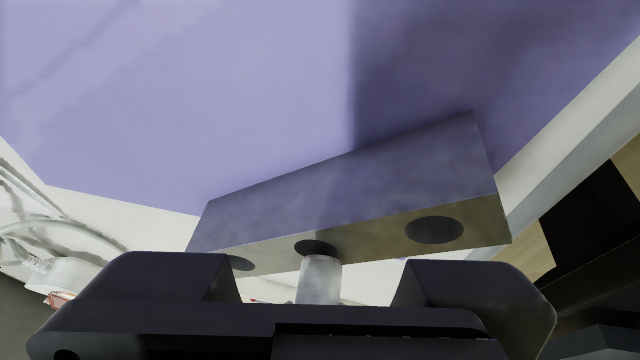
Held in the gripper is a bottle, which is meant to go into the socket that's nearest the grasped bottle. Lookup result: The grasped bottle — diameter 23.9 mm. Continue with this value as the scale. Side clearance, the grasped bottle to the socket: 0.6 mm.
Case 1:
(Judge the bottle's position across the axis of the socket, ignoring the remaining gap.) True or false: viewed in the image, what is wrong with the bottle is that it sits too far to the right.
True
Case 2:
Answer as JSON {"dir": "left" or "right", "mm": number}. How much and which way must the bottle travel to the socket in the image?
{"dir": "left", "mm": 5}
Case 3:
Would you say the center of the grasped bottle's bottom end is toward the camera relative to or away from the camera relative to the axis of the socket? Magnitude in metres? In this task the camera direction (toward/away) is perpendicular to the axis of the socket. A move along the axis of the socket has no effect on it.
Away, 0.008 m
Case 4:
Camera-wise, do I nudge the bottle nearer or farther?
nearer
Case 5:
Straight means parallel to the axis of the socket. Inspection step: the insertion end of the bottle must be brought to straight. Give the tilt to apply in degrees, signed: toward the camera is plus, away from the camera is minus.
-6°
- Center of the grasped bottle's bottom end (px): [322, 260]
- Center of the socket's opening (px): [315, 250]
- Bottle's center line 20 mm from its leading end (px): [317, 296]
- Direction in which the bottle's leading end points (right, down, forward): [0.13, -0.83, 0.54]
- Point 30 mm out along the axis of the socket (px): [306, 305]
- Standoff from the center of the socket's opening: 0.002 m
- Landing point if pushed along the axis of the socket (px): [322, 257]
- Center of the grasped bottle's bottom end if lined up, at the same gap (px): [315, 253]
